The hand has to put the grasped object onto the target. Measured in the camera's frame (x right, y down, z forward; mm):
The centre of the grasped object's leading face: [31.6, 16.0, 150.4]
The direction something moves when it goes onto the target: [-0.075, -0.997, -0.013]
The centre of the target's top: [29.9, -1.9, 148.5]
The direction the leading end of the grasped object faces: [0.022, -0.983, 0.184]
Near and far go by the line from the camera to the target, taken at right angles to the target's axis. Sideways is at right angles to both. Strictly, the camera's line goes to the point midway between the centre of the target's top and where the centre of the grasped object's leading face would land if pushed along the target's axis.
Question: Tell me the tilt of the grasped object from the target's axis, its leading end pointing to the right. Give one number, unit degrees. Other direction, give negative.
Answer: +3.2

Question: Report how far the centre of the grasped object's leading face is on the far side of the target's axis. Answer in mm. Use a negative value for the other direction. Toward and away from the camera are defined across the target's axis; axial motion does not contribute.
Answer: +1.8

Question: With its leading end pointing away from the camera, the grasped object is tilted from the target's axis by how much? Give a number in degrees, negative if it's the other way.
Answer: +12.2
